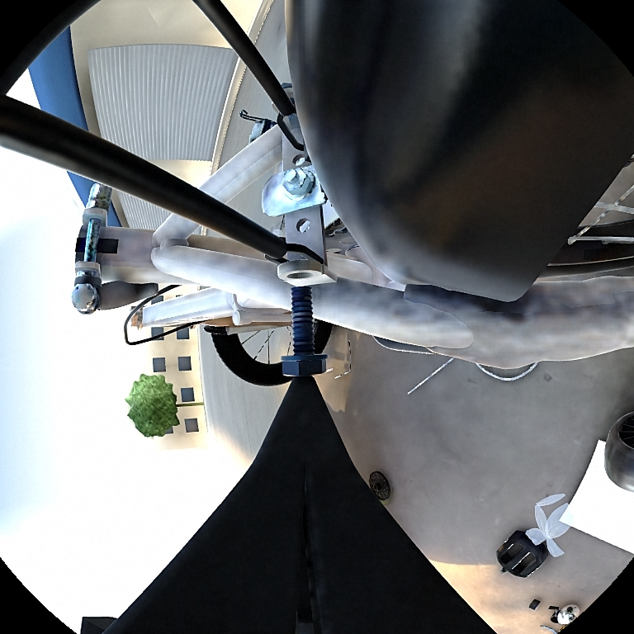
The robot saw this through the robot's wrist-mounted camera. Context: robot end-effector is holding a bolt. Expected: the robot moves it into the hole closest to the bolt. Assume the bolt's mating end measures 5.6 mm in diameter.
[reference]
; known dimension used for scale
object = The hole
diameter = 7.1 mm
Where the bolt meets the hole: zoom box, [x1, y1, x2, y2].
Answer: [230, 260, 390, 420]
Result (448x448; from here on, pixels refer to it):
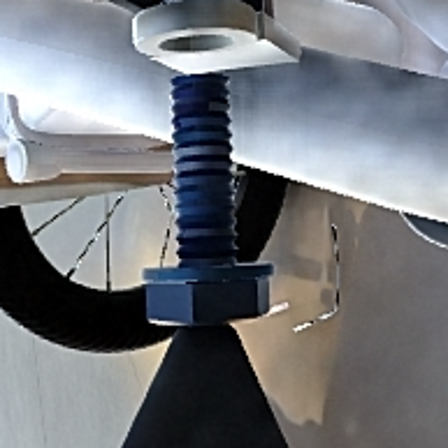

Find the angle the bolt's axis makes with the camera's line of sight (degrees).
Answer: 77 deg

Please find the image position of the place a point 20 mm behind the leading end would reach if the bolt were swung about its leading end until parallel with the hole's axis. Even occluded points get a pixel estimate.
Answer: (211, 297)

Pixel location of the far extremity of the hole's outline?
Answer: (196, 52)

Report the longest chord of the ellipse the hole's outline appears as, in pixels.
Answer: 74 px

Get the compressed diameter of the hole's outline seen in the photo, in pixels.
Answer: 18 px

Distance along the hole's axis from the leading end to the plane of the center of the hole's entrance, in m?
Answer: 0.004 m

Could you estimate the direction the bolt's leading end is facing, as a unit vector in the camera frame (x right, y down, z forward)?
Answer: [-0.05, -0.99, 0.12]

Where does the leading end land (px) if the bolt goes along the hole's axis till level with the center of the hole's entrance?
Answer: (197, 35)

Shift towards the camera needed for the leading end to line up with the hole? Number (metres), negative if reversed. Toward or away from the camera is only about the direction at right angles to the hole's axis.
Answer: -0.003

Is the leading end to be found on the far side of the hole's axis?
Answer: no

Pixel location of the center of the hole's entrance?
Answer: (196, 43)

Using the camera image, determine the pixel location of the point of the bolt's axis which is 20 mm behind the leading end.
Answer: (209, 298)

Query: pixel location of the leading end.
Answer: (199, 80)

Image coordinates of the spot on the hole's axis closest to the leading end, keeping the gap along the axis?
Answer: (198, 87)
